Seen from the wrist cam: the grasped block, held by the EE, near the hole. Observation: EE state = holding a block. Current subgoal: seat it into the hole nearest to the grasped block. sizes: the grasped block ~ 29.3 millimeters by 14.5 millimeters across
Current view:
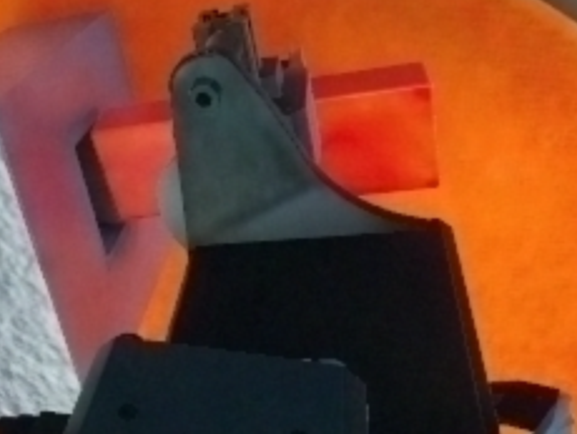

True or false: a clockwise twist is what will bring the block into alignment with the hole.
True
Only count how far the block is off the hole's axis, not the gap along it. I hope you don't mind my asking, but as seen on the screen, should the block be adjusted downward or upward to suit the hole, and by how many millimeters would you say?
Downward, 6 mm
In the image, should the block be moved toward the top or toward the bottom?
Bottom
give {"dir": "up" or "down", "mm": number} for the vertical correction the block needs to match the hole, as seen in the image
{"dir": "down", "mm": 6}
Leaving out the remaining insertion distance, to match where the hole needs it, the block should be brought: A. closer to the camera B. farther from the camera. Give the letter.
A
